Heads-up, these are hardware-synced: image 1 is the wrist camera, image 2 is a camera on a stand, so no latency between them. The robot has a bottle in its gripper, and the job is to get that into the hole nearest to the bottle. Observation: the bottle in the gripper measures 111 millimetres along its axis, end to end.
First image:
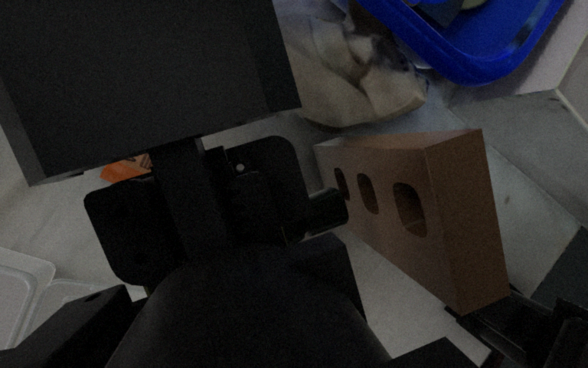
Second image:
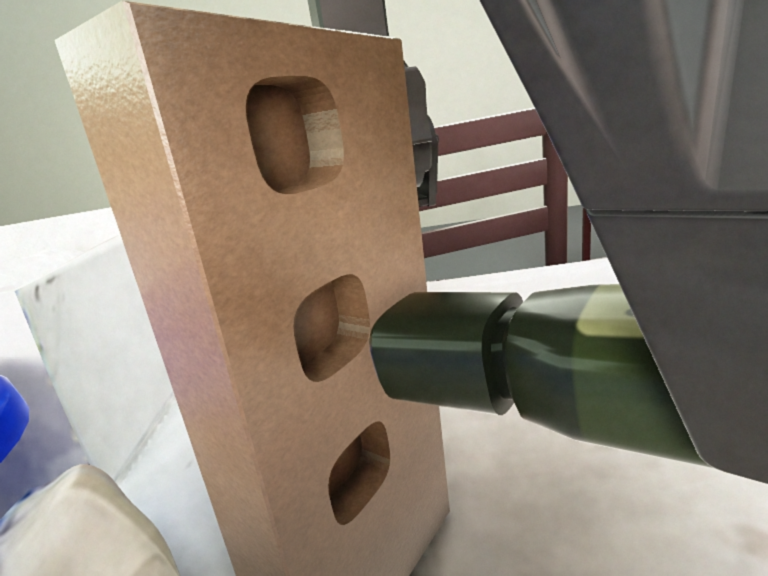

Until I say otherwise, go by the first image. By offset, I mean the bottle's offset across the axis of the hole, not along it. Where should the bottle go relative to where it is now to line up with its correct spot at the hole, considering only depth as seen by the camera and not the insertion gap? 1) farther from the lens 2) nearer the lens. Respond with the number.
2
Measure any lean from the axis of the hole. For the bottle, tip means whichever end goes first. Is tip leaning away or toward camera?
away
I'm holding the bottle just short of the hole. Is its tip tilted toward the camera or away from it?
Away from the camera.
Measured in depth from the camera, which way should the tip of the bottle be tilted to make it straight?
Toward the camera
